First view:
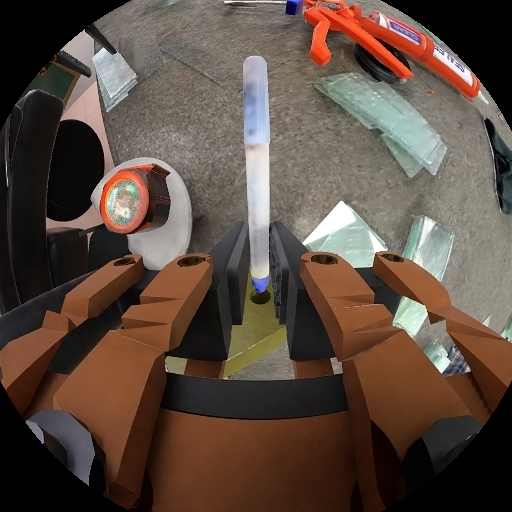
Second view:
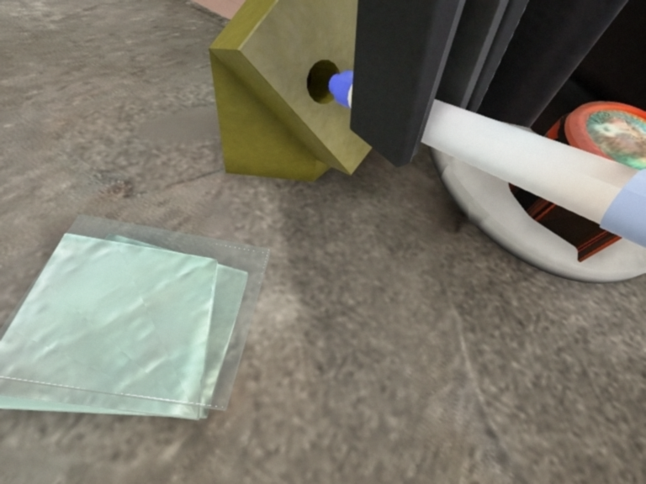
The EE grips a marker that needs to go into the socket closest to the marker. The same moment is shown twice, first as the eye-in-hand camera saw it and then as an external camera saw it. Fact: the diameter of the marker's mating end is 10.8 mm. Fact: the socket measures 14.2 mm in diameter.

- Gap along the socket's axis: 0.0074 m
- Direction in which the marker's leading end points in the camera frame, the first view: [0.03, 0.85, 0.53]
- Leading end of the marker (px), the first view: (260, 289)
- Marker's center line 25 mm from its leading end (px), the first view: (259, 256)
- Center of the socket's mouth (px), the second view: (324, 82)
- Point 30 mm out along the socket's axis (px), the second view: (381, 91)
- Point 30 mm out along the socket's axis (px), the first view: (260, 263)
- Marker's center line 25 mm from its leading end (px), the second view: (387, 104)
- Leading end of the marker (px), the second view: (336, 84)
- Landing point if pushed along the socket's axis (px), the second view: (324, 82)
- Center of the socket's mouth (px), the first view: (260, 296)
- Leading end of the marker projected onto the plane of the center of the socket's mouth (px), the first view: (260, 296)
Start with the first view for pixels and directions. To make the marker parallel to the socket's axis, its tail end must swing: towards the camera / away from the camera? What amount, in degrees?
8.3° towards
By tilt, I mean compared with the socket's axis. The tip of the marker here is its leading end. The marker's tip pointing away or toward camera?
toward
